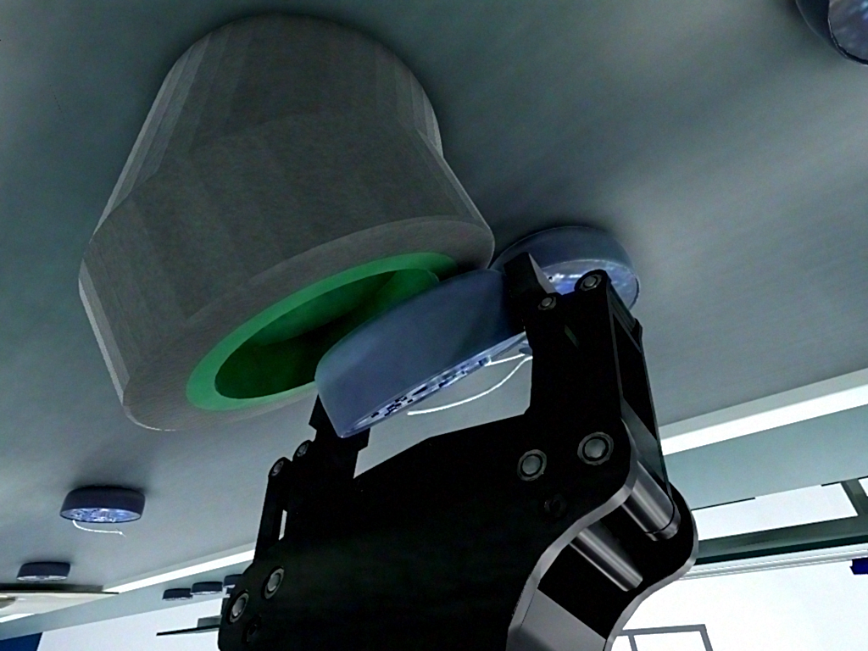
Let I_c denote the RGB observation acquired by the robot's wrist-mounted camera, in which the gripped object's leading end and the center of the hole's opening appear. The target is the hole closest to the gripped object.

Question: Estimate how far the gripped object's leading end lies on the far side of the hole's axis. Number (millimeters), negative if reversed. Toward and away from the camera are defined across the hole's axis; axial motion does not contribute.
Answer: 4.6
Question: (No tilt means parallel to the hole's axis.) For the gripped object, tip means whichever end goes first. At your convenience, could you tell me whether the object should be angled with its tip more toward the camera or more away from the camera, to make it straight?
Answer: Away
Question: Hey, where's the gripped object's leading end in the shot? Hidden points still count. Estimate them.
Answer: [409, 323]
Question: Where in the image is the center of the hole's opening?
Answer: [337, 339]
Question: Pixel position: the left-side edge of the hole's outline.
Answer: [227, 397]
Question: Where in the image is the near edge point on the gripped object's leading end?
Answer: [404, 294]
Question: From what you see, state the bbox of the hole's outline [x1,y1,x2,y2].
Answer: [214, 269, 439, 398]
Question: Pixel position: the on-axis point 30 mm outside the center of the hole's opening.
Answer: [386, 433]
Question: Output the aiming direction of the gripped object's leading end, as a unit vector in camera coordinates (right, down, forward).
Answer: [-0.48, -0.86, 0.18]
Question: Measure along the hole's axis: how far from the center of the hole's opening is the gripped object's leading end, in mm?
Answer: 4.8 mm
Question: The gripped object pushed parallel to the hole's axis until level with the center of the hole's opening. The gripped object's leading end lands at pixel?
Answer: [401, 309]
